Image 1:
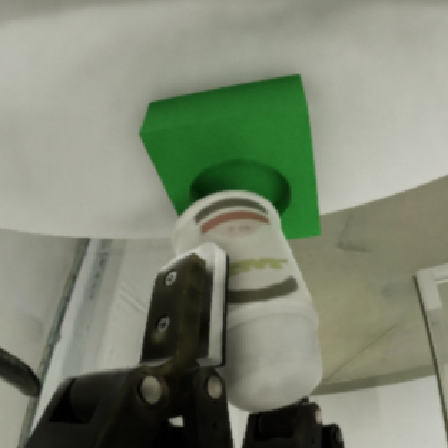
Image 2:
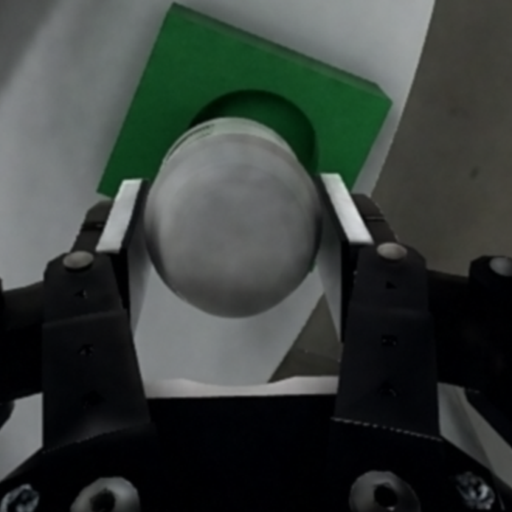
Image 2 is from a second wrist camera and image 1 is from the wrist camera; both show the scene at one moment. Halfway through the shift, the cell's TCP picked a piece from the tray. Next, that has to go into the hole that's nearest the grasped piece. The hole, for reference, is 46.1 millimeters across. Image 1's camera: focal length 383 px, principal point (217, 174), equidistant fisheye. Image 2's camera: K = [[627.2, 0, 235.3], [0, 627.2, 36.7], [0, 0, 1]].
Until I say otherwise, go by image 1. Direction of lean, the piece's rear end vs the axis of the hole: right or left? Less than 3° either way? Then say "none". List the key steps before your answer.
Leading end at (226, 233)
50 mm back along its center line: (259, 337)
If it were straight, that would be at (220, 352)
The difference has a component of 38.0 px right
At about 3.13 px/mm, that's 38.0 / 3.13 = 12.1 mm
Its rear end leans asin(12.1 / 50) = 14° that way, so its leading end points left
So: right

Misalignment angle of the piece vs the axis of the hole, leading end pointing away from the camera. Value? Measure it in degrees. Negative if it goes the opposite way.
10

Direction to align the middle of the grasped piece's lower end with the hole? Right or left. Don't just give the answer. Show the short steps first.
Leading end at (226, 233), hole at (240, 197)
Gap along the axis ≈ 24.1 mm
Pushed straight in, it lands at (228, 190)
Its miss has a component of 11.9 px left
Scale that way ≈ 2.23 px/mm
Offset = 11.9 / 2.23 = 5.3 mm
So: right

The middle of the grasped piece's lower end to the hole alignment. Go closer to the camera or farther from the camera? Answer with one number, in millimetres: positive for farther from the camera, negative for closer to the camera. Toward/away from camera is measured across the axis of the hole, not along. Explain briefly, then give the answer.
Image 1: leading end at (226, 233), hole at (240, 197)
Image 2: leading end at (230, 191), hole at (250, 155)
Let g be the gap along the axis, d the offset away from image 1's camera, and s the offset to the right in image 1
s ≈ -5.3 mm
In image 1 it looks 14.5 mm out along the axis: 0.73 g + 0.68 d + 0.01 s = 14.5
In image 2 it looks -6.9 mm across the axis (right is positive): 0.75 d + 0.66 s = -6.9
Solving: g = 24.2 mm, d = -4.5 mm
So: 4.5
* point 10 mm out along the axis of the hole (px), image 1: (239, 214)
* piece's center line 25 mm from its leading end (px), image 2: (231, 204)
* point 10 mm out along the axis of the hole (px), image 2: (251, 167)
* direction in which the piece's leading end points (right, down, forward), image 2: [-0.02, 0.11, 0.99]
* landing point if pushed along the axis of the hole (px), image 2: (230, 160)

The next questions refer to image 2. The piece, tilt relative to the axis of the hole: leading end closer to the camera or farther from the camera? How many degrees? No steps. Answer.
17° farther

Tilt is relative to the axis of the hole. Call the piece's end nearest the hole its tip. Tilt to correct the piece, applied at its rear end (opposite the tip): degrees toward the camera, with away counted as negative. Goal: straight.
-17°
